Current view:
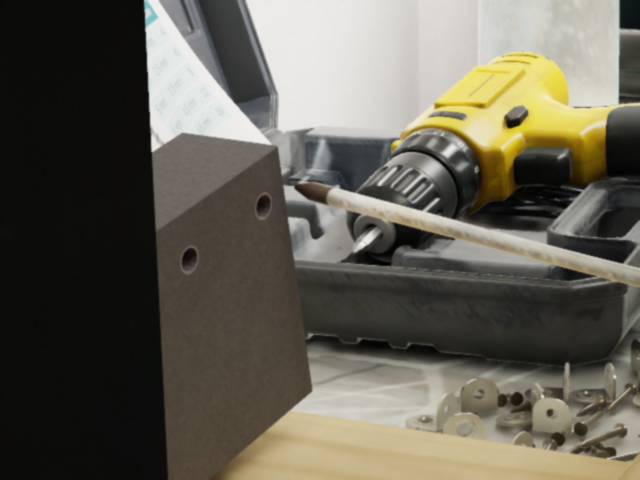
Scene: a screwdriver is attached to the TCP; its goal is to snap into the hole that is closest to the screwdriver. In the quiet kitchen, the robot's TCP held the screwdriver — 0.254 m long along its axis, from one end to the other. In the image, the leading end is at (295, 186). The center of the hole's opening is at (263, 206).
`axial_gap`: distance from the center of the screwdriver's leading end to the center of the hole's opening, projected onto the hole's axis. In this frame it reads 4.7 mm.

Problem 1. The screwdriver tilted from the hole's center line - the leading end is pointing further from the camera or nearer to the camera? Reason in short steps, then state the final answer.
Leading end at (295, 186)
50 mm back along its center line: (446, 223)
If it were straight, that would be at (452, 210)
The difference has a component of 2.9 px nearer to the camera
At about 1.87 px/mm, that's 2.9 / 1.87 = 1.6 mm
Its back end leans asin(1.6 / 50) = 2° that way, so its leading end points further from the camera
=> further

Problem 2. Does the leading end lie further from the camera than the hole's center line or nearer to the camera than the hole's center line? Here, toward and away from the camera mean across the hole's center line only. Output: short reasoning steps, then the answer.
Leading end at (295, 186), hole at (263, 206)
Gap along the axis ≈ 4.7 mm
Pushed straight in, it lands at (281, 184)
Its miss has a component of 14.7 px further from the camera
Scale that way ≈ 2.02 px/mm
Offset = 14.7 / 2.02 = 7.3 mm
=> further

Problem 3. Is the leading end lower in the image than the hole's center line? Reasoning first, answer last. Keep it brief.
Leading end at (295, 186), hole at (263, 206)
Gap along the axis ≈ 4.7 mm
Pushed straight in, it lands at (281, 184)
Its miss has a component of 23.8 px toward the top of the picture
Scale that way ≈ 3.63 px/mm
Offset = 23.8 / 3.63 = 6.6 mm
=> no

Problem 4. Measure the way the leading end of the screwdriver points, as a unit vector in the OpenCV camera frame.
[-0.80, -0.21, 0.56]

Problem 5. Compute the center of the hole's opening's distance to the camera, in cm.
63.2 cm

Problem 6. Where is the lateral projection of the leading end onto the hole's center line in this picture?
(277, 208)
